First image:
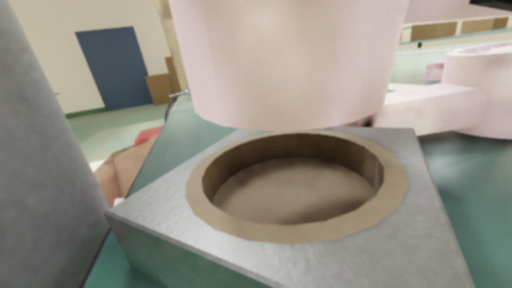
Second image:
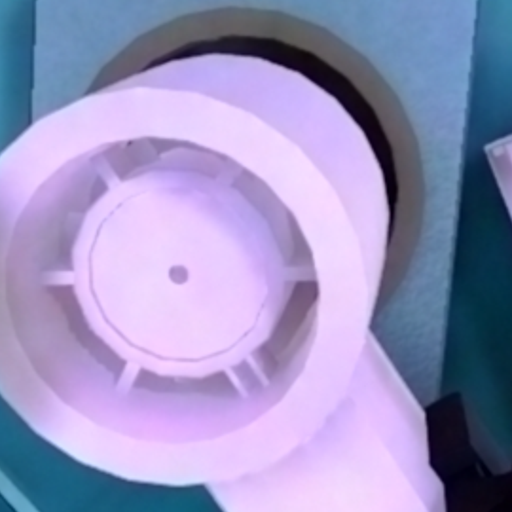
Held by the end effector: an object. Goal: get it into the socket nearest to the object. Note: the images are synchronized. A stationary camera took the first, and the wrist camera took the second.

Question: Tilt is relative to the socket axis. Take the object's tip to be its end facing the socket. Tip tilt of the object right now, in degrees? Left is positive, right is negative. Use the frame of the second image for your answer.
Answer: -4.4°
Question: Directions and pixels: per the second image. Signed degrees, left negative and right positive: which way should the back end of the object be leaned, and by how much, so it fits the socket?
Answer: +4.4°
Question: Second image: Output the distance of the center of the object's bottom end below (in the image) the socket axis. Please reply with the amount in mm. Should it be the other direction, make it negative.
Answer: 1.1
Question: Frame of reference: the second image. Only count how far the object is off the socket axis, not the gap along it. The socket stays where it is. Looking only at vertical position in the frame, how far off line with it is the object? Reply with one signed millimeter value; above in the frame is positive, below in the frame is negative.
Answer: -1.1 mm
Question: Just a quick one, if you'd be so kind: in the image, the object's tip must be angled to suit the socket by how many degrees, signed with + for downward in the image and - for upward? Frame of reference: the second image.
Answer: +5.9°
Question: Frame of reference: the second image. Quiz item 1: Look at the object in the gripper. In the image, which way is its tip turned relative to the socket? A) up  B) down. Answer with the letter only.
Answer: A
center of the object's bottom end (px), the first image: (283, 94)
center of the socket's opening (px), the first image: (286, 162)
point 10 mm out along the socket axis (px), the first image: (283, 138)
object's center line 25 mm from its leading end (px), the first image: (282, 7)
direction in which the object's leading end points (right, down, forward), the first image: [0.07, 0.88, 0.47]
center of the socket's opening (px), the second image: (240, 194)
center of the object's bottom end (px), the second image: (227, 217)
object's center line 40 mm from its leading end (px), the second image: (173, 280)
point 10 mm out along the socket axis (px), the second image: (234, 200)
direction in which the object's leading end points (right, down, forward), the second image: [0.11, -0.27, 0.96]
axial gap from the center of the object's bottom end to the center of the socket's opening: 26.2 mm
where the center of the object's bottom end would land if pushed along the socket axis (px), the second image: (243, 199)
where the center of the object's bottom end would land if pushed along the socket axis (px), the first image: (289, 162)
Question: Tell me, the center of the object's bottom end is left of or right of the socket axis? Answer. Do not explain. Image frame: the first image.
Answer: right
